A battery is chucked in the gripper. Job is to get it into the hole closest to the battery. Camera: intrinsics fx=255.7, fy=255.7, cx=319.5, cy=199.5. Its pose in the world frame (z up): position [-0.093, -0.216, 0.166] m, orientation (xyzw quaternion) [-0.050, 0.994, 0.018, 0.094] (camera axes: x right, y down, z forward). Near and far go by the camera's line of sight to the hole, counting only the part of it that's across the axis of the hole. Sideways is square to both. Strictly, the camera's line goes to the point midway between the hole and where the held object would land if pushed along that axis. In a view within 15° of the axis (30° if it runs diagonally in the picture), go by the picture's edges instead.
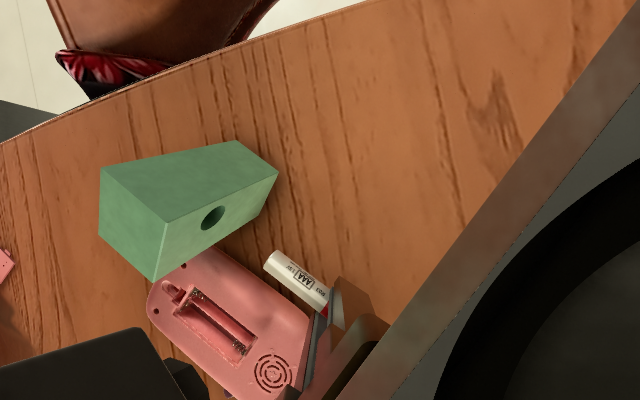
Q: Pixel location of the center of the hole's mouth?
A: [213, 217]

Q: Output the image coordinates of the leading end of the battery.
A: [270, 258]

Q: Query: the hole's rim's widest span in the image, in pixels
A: 33 px

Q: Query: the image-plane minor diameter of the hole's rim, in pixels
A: 13 px

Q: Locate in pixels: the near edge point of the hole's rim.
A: [208, 213]

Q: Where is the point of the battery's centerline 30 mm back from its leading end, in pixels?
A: [324, 300]

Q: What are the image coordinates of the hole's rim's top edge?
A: [224, 206]

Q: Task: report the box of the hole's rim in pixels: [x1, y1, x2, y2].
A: [200, 205, 225, 230]

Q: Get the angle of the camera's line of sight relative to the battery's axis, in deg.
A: 78.4°

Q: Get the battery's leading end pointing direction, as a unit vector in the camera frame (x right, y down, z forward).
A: [-0.81, -0.56, 0.18]

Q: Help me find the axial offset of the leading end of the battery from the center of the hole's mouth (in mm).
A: 33.8 mm

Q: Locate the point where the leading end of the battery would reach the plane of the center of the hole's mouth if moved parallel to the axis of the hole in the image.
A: [214, 213]

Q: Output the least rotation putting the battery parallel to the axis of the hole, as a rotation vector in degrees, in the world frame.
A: [-1, -2, -2]

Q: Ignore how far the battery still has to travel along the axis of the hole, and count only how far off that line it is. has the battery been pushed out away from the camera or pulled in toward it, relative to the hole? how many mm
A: pulled in toward the camera, 2.3 mm

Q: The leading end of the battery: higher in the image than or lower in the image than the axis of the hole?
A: higher

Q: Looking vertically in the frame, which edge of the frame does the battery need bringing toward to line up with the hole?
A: The bottom edge

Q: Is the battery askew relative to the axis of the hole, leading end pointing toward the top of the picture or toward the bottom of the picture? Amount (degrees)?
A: down, 1.2°

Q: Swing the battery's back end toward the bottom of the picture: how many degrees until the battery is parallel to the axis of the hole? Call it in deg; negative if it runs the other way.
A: 1.2

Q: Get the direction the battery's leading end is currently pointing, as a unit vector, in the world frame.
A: [0.88, -0.47, -0.04]
